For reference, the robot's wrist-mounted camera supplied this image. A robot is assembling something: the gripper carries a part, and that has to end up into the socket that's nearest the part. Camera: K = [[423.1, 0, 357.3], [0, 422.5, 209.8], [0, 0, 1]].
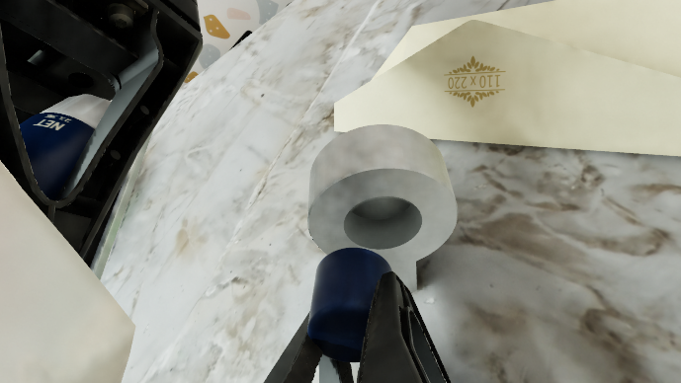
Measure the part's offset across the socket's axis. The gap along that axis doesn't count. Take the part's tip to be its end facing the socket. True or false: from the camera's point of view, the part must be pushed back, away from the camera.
False

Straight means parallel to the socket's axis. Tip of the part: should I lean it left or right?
Left.

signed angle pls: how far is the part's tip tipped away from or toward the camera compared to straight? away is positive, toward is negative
+11°

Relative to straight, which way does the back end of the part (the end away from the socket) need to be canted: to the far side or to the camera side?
Far side

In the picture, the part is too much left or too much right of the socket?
Too much left

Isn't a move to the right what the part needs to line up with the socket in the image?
Yes
